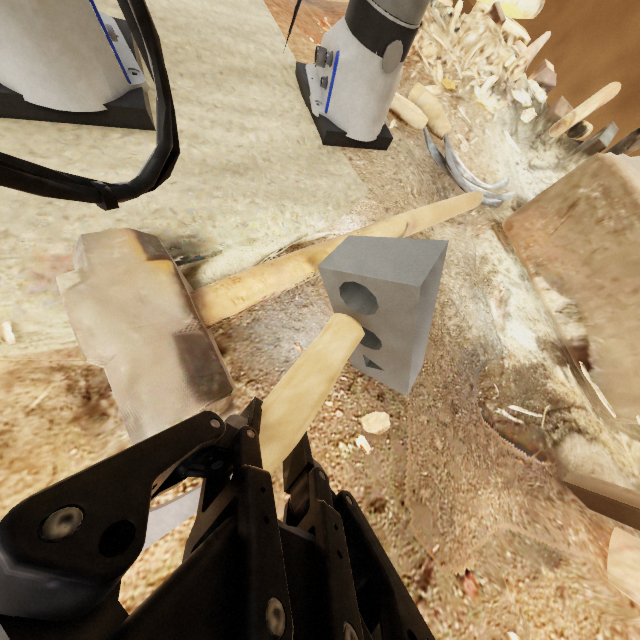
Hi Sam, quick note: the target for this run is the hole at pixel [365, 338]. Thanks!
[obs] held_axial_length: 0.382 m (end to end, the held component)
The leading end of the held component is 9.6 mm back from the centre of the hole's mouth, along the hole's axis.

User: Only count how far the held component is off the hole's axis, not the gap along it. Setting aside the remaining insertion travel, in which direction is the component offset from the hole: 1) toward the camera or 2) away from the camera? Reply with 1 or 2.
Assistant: 1

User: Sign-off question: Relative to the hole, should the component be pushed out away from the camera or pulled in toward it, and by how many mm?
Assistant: Out away from the camera, 23 mm
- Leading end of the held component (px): (349, 323)
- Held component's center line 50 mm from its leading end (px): (315, 372)
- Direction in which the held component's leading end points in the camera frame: [0.58, -0.75, 0.32]
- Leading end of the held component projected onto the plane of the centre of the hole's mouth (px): (355, 316)
